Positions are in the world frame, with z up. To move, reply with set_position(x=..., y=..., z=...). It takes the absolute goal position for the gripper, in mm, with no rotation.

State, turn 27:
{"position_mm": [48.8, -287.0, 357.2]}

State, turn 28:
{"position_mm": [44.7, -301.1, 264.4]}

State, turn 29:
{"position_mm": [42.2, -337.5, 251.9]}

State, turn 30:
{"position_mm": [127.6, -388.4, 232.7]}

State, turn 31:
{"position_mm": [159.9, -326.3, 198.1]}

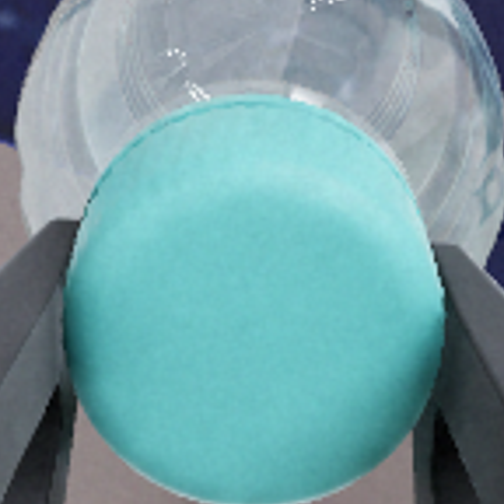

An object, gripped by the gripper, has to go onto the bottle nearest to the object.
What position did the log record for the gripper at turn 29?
[42.2, -337.5, 251.9]
